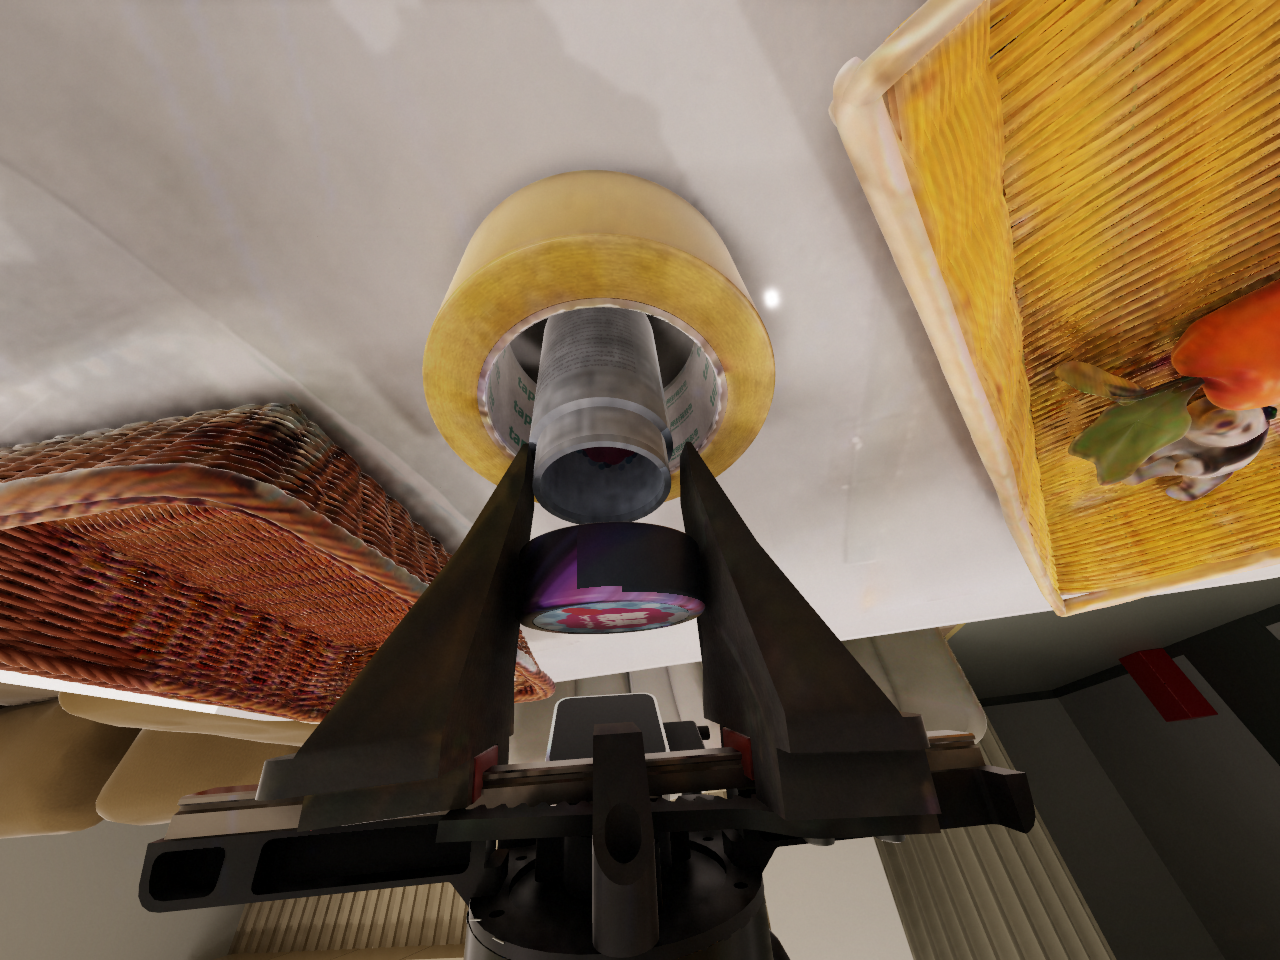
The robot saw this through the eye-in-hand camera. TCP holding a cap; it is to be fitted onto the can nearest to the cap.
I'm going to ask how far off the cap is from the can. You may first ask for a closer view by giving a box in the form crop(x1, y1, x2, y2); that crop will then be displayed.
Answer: crop(470, 440, 770, 740)
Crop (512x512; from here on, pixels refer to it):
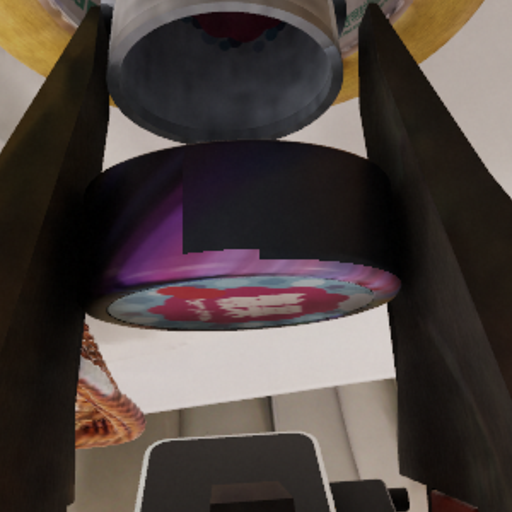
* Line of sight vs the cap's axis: 71 degrees
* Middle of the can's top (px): [227, 84]
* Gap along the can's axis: 17.1 mm

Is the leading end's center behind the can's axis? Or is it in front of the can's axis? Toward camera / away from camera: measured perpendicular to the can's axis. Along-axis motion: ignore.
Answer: Behind

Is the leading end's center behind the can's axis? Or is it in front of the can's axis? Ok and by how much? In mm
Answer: 8.4 mm behind
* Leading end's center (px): [239, 197]
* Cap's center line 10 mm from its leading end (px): [241, 259]
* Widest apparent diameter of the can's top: 238 px
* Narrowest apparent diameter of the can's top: 146 px

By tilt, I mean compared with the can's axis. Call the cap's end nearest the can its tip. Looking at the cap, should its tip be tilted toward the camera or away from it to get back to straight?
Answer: away

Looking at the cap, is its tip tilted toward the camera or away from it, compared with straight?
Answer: toward
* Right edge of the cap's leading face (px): [387, 192]

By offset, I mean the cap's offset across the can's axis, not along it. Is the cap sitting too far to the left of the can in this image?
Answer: No
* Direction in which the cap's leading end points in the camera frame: [-0.06, -0.87, 0.48]
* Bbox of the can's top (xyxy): [107, 1, 343, 147]
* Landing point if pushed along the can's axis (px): [237, 112]
